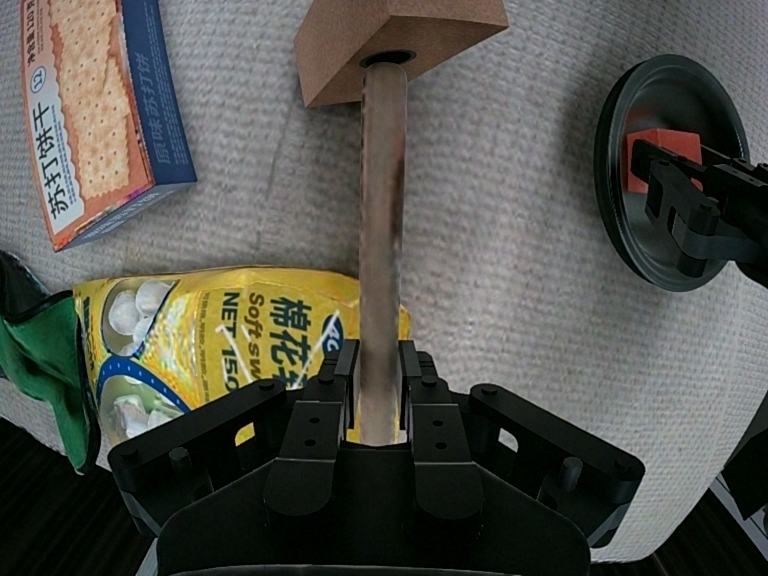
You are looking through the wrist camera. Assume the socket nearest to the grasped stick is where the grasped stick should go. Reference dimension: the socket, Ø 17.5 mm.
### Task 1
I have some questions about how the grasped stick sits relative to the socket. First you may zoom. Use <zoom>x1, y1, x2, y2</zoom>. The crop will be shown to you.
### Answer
<zoom>260, 20, 470, 230</zoom>
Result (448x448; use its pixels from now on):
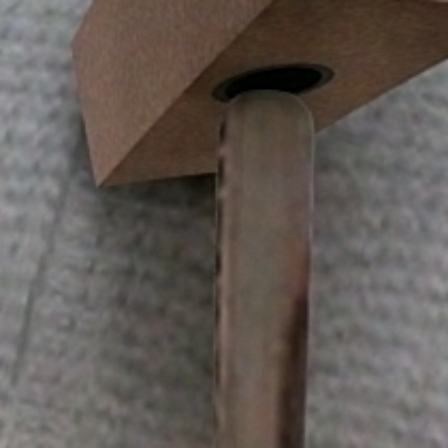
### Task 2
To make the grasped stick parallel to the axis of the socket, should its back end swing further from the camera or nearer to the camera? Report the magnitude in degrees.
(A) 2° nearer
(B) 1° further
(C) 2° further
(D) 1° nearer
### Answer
C
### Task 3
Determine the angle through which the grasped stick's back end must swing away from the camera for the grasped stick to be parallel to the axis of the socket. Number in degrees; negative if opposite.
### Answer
2
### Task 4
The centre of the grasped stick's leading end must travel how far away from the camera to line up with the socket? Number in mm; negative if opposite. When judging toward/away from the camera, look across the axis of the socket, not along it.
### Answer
-0.8
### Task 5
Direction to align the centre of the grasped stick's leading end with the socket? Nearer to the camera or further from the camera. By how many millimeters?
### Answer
nearer, 0.8 mm
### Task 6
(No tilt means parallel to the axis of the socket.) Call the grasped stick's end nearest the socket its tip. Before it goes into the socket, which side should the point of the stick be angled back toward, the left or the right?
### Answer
It should be angled back toward the left.
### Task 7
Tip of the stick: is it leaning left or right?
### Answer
Right.
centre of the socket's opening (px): (272, 84)
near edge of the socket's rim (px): (270, 69)
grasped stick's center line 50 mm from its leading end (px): (260, 373)
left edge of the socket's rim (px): (223, 93)
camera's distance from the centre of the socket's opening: 15.0 cm
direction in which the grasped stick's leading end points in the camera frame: [0.02, -0.96, -0.27]
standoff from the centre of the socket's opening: 2.4 mm
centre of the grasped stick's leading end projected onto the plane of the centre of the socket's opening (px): (264, 87)
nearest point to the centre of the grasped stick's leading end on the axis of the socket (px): (275, 96)
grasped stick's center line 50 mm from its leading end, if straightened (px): (318, 368)
